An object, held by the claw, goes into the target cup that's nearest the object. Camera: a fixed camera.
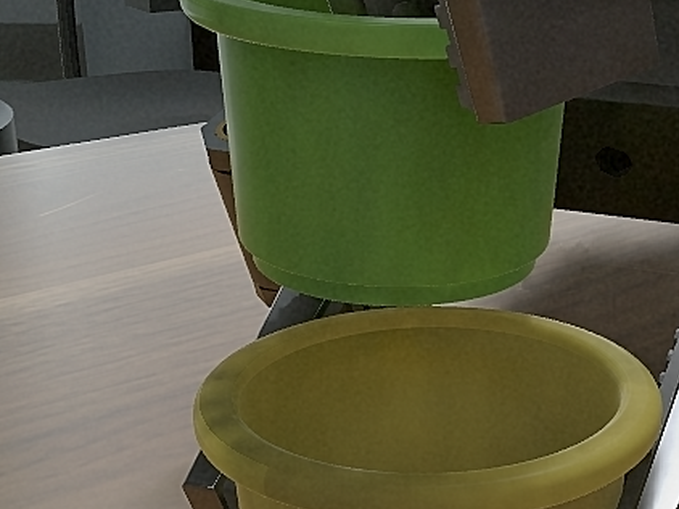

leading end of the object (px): (396,256)
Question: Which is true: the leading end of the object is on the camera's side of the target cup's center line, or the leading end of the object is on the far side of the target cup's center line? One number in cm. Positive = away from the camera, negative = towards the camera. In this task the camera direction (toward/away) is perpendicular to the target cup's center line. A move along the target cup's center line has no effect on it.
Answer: +2.3
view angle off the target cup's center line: 66.8°
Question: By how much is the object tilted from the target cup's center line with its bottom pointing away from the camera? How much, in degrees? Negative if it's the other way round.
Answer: +1.0
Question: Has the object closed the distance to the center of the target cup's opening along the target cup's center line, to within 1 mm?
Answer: no
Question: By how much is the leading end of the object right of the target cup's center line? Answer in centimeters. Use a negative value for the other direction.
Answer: -0.4
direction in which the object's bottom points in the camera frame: [-0.06, 0.91, 0.42]
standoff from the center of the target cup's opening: 0.8 cm
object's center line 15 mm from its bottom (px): (396,143)
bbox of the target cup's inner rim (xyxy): [236, 318, 618, 470]
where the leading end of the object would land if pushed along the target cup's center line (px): (397,318)
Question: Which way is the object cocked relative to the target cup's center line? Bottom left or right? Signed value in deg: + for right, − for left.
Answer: -1.1
